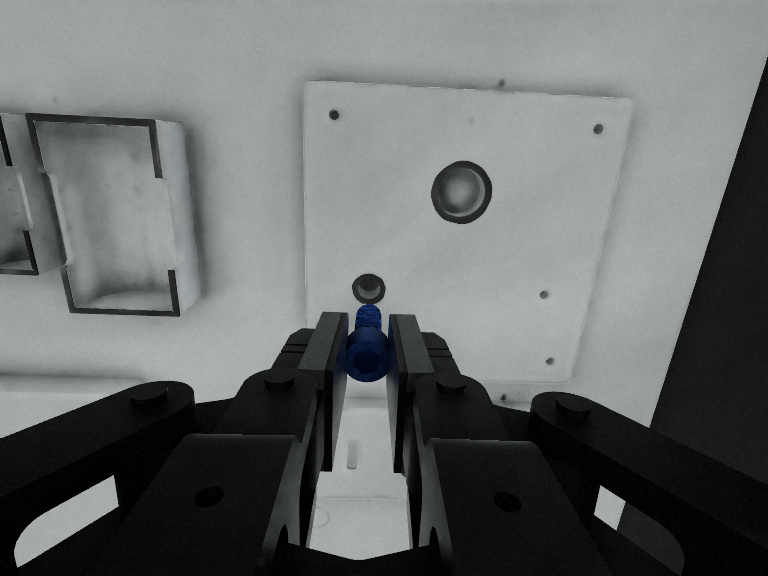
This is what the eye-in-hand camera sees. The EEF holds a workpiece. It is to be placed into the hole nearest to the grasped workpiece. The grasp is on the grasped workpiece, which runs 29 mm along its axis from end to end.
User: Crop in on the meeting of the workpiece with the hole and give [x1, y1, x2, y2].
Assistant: [300, 260, 420, 380]
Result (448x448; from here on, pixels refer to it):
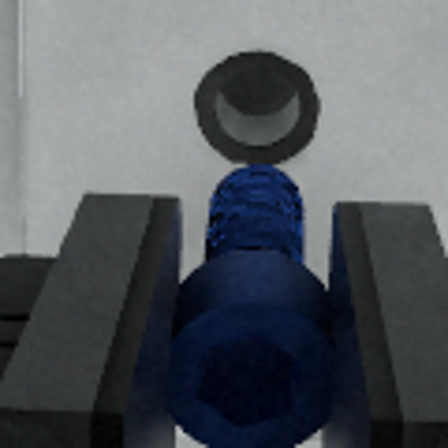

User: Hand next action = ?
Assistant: It's lined up and straight, so slide it straight in.

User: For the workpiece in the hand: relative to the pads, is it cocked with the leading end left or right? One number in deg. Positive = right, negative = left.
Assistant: 0
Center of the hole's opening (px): (257, 109)
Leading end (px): (257, 206)
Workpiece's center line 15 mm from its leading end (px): (254, 288)
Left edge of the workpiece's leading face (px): (209, 205)
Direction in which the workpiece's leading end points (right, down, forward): [-0.02, -0.36, 0.93]
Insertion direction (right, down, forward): [-0.03, -0.33, 0.94]
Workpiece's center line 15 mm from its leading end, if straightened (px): (255, 283)
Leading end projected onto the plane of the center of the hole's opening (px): (259, 107)
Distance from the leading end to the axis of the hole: 0.3 mm
